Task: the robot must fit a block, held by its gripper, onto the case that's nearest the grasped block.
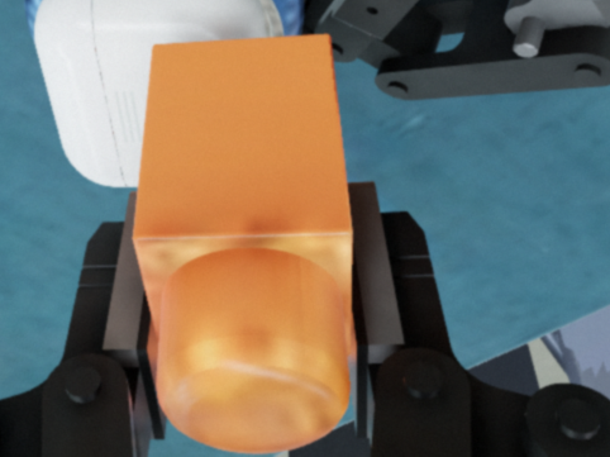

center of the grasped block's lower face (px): x=251, y=162
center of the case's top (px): x=153, y=116
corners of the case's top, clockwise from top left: x=49, y=39, x=232, y=29, x=245, y=184, x=87, y=189
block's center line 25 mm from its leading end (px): x=253, y=273
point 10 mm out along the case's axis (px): x=149, y=152
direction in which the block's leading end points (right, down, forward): [0.06, -0.69, 0.72]
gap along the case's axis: 12.0 mm
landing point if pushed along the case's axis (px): x=251, y=118
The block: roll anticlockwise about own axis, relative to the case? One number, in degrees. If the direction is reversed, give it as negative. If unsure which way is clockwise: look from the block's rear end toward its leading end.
0
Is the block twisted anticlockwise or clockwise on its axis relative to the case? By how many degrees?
0°
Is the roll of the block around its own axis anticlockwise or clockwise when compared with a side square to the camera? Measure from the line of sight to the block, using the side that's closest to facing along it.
anticlockwise
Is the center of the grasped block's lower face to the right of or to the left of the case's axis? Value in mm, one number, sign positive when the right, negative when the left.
+19.3
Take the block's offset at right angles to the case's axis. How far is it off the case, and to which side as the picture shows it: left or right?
19.3 mm to the right
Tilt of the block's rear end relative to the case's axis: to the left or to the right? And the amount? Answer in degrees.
0°
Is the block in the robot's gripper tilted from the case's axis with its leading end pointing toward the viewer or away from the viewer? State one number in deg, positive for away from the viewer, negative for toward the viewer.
-2
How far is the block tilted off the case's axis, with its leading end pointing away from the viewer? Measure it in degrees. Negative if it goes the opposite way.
-2
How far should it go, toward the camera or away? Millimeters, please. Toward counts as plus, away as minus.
-0.7 mm
